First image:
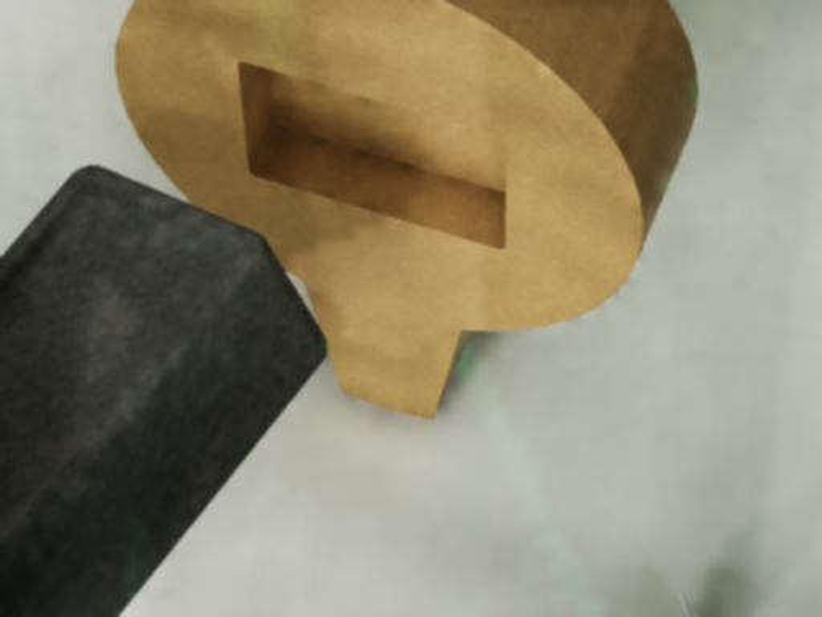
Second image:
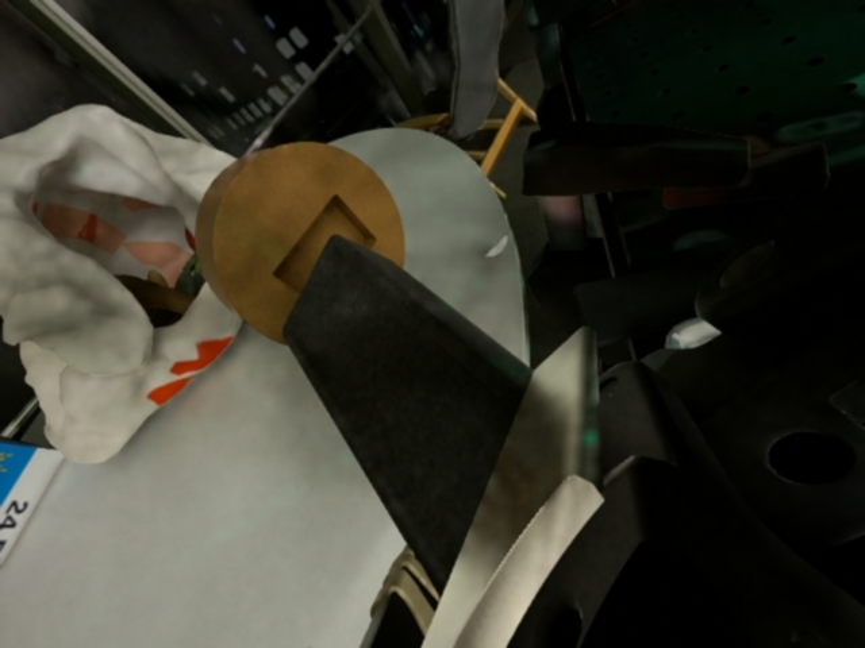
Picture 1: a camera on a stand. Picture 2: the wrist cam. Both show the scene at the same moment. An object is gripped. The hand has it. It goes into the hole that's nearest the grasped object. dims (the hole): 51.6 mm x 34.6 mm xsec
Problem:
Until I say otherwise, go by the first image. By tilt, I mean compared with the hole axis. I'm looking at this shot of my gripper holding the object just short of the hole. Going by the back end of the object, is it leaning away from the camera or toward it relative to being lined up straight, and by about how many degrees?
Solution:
Away from the camera, 12°
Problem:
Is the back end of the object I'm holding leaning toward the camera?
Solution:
No.
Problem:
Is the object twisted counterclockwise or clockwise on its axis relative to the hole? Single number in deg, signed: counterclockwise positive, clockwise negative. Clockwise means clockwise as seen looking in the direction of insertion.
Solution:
19
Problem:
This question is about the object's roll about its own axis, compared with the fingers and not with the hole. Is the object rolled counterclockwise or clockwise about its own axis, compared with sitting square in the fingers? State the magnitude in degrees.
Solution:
8° counterclockwise
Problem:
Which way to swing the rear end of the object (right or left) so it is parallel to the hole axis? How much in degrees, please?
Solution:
12° right
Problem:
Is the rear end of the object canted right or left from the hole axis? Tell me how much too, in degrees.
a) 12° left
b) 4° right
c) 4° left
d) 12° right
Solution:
a
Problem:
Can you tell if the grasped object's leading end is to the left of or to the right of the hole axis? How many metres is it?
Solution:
0.0188 m left
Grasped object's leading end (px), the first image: (211, 249)
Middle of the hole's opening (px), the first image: (373, 157)
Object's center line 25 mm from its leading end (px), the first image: (124, 353)
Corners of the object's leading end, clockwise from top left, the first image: (89, 158), (267, 232), (333, 341), (159, 264)
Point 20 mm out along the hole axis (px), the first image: (332, 240)
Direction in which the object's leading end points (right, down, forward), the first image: [0.59, -0.74, 0.33]
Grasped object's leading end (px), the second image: (336, 293)
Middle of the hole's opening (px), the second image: (330, 255)
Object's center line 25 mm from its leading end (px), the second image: (363, 323)
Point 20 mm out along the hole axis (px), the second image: (351, 260)
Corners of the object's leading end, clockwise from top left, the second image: (329, 233), (387, 260), (341, 340), (279, 329)
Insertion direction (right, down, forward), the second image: [-0.71, -0.26, 0.65]
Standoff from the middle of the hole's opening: 0.0311 m
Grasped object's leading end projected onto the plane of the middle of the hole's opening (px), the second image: (304, 280)
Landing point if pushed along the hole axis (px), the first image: (277, 119)
